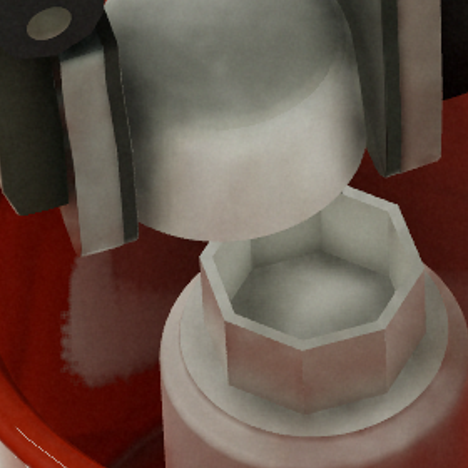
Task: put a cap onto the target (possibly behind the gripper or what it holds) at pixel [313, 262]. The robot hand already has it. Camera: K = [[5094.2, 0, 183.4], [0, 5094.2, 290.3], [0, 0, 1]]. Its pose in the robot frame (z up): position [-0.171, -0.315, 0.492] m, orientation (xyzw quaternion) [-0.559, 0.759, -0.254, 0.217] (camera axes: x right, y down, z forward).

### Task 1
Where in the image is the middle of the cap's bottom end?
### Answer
(225, 130)
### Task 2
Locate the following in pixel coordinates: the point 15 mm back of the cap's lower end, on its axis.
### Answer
(218, 42)
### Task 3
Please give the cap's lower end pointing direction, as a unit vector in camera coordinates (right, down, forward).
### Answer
[0.06, 0.62, 0.79]
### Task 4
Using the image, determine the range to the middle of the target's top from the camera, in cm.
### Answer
59.9 cm
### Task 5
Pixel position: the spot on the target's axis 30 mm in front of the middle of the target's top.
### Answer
(307, 94)
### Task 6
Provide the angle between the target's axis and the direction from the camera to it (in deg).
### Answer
39°
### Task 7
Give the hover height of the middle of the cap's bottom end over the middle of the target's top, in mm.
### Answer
29.9 mm
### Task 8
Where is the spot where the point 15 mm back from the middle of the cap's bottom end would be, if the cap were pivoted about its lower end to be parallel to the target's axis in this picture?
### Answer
(219, 41)
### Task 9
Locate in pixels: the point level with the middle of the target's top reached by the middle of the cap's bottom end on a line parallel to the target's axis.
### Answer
(235, 297)
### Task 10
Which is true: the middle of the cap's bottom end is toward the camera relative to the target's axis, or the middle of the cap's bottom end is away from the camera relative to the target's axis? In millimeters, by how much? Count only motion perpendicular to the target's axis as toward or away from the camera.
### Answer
Toward, 4.7 mm
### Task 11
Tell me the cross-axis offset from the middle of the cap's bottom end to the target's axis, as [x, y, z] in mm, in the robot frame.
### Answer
[2.1, -10.3, 0.0]
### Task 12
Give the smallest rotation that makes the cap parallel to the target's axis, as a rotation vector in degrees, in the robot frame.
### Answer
[1, 1, 0]
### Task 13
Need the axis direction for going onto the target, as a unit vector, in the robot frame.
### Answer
[0.00, 0.00, -1.00]
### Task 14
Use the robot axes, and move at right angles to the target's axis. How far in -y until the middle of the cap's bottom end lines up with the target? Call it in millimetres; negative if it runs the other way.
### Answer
10.3
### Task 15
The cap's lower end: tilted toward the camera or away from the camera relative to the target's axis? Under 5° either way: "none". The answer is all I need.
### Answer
none
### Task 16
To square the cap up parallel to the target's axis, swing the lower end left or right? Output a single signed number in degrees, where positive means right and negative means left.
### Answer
-1
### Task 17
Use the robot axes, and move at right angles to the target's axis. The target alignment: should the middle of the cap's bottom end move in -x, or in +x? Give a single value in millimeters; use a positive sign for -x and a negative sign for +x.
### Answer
-2.1
